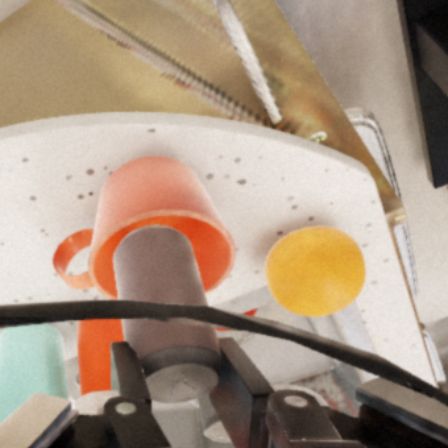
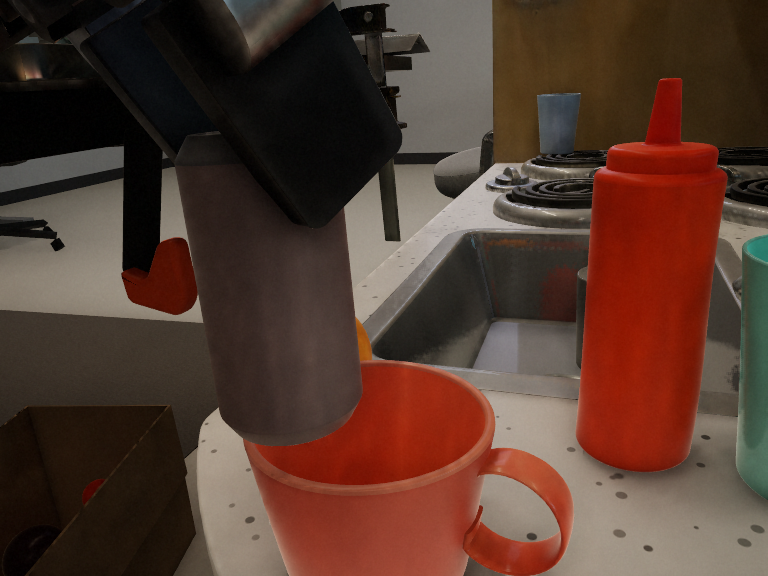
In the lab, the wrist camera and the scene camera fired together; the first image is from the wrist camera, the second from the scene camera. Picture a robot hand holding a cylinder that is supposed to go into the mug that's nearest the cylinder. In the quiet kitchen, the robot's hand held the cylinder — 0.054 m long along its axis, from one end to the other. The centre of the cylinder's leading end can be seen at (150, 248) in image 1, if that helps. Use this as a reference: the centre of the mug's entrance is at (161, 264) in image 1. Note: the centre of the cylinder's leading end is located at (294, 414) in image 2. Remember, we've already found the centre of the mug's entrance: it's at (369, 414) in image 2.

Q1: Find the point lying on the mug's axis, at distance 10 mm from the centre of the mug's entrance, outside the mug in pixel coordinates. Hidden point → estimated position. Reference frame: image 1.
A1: (164, 284)
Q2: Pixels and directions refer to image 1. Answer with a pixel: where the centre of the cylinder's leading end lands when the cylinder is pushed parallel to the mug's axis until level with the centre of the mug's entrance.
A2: (146, 222)
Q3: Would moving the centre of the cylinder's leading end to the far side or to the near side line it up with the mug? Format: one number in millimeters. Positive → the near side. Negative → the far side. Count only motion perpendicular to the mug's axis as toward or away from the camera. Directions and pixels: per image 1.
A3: -24.2
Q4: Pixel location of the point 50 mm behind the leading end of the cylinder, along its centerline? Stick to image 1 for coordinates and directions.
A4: (176, 372)
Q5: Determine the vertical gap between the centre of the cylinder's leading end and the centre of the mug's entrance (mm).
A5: 12.8 mm
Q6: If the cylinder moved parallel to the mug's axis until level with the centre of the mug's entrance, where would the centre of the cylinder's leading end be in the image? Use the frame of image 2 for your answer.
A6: (301, 470)
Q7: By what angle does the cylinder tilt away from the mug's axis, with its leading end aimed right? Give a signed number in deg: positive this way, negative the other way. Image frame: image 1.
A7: -2
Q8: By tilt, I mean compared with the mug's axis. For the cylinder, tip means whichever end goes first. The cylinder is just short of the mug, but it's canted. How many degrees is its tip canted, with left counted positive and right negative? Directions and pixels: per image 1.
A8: +2°
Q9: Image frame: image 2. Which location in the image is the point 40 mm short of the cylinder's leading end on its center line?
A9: (266, 212)
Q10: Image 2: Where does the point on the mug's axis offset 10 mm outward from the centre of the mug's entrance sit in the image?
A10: (366, 375)
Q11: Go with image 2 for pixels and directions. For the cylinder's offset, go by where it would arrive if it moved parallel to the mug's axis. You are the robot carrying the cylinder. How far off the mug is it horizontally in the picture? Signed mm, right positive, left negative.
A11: -15.7 mm
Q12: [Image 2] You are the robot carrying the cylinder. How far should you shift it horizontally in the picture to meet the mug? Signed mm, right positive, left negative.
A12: +15.7 mm
